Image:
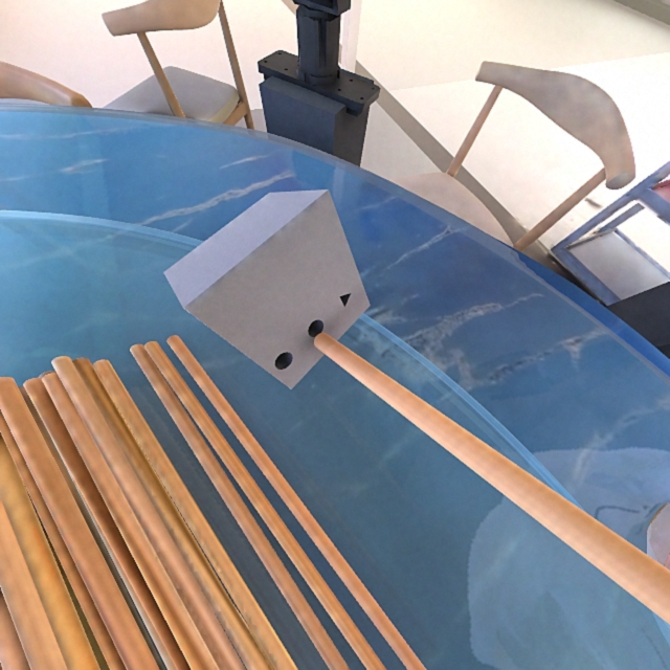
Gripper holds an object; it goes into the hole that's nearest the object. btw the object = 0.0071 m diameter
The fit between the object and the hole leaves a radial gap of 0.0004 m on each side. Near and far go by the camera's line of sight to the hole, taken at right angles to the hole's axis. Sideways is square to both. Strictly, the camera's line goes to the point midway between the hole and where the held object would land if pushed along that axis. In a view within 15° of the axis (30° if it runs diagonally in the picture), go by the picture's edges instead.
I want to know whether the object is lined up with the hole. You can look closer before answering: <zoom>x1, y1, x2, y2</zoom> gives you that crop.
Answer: <zoom>270, 290, 380, 400</zoom>
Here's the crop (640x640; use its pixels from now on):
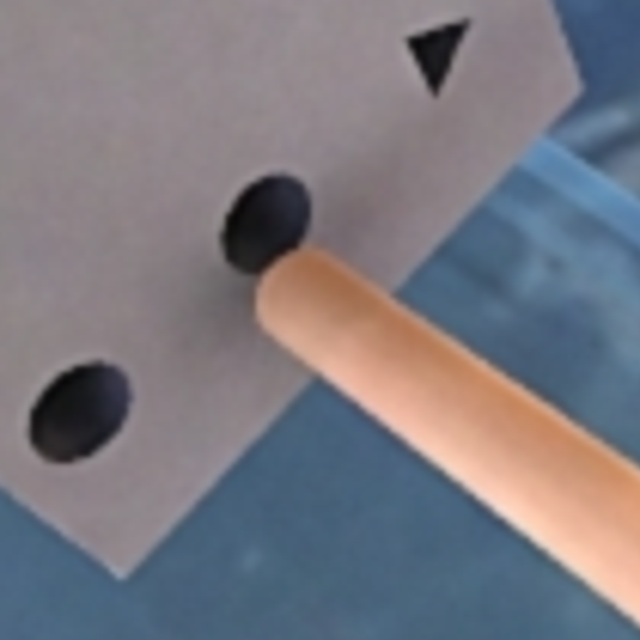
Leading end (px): (292, 288)
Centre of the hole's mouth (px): (267, 224)
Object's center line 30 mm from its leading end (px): (600, 515)
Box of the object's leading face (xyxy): [251, 244, 330, 331]
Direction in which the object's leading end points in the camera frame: [-0.64, -0.42, 0.64]
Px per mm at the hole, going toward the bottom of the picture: 13.7
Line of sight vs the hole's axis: 45 deg
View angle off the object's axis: 47 deg
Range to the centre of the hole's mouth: 9.0 cm
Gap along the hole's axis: 2.7 mm
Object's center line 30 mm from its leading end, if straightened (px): (604, 509)
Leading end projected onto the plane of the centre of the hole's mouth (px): (270, 273)
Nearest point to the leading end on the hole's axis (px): (289, 239)
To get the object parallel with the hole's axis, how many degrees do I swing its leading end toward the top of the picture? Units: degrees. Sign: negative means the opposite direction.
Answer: -1
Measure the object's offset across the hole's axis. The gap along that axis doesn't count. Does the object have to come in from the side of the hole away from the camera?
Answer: Yes
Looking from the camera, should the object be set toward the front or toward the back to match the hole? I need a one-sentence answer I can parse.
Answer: It should be set toward the front.
